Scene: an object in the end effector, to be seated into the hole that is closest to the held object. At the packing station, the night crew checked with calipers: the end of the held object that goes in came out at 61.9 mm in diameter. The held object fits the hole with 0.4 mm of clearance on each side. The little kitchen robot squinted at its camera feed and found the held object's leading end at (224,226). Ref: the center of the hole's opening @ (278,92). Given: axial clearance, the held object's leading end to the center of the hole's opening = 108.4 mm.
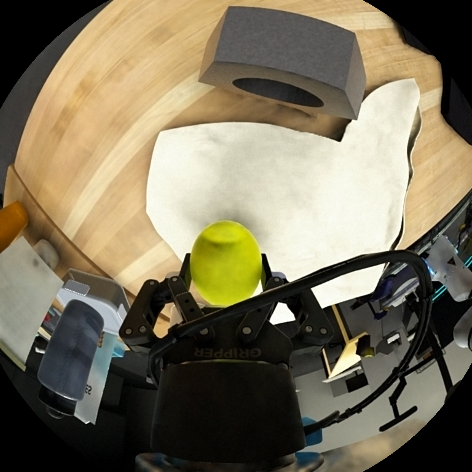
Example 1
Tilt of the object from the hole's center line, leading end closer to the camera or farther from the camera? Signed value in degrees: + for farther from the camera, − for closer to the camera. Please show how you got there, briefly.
If it were straight, the object would be seen about 122° from end-on
It's seen about 128° from end-on
Its tail end leans 128 - 122 = 6° farther from the camera, so its leading end points closer to the camera
Answer: -6
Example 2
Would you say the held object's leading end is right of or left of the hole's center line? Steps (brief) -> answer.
Leading end at (224,226), hole at (278,92)
Gap along the axis ≈ 108.4 mm
Pushed straight in, it lands at (253,85)
Its miss has a component of 26.0 px left
Scale that way ≈ 1.54 px/mm
Offset = 26.0 / 1.54 = 16.9 mm
Answer: Left
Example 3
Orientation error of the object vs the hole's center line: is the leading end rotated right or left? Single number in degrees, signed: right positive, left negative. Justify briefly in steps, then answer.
Leading end at (224,226)
50 mm back along its center line: (226,266)
If it were straight, that would be at (216,269)
The difference has a component of 8.3 px right
At about 1.01 px/mm, that's 8.3 / 1.01 = 8.2 mm
Its tail end leans asin(8.2 / 50) = 9° that way, so its leading end points left
Answer: -9
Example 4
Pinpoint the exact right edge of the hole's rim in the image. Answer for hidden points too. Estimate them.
(321,106)
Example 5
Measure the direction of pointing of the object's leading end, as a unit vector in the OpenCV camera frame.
[0.01, -0.76, -0.65]
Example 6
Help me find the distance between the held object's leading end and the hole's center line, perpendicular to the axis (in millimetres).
18.4 mm
